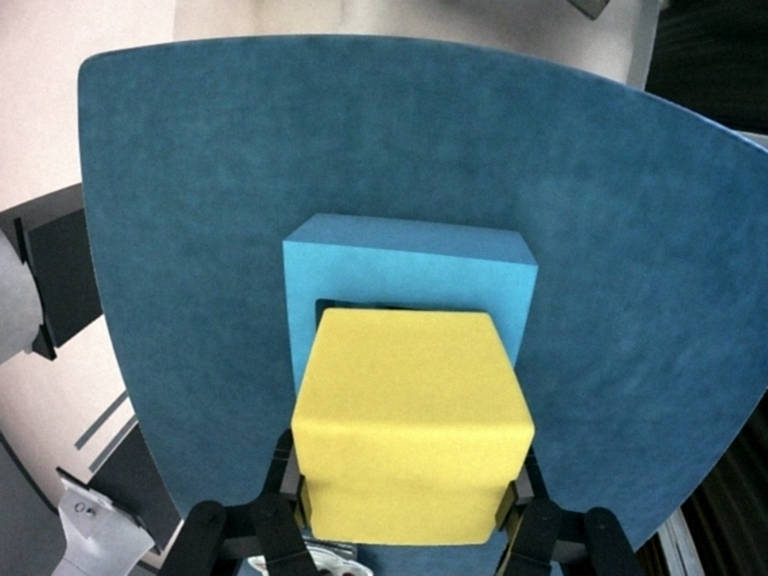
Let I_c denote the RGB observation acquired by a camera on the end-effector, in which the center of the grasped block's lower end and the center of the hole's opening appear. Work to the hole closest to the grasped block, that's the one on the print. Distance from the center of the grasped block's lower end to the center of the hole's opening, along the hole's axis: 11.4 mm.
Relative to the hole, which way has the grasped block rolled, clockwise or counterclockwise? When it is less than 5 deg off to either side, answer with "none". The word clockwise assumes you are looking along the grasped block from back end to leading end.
none

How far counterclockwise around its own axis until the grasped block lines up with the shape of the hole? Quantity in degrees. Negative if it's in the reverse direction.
-1

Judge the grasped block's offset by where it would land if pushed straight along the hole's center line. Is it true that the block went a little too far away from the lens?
No

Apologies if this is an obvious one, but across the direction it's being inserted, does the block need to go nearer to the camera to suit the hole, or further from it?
further

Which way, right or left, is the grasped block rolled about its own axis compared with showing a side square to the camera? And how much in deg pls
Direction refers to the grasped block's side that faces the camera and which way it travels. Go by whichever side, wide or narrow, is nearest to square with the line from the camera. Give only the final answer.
right, 3 deg

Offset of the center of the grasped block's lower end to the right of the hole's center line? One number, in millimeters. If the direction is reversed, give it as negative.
8

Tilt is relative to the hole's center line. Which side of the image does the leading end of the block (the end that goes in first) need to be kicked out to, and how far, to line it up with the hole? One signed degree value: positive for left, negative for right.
-7°

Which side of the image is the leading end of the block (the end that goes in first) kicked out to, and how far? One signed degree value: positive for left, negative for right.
7°
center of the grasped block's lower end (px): [403, 374]
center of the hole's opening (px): [386, 368]
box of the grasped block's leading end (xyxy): [323, 305, 489, 427]
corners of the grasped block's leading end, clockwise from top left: [323, 305], [489, 310], [466, 427], [332, 423]
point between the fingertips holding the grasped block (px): [405, 438]
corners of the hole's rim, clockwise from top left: [313, 297], [469, 314], [448, 427], [320, 409]
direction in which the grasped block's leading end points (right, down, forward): [0.03, -0.43, 0.90]
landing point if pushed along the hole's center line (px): [405, 360]
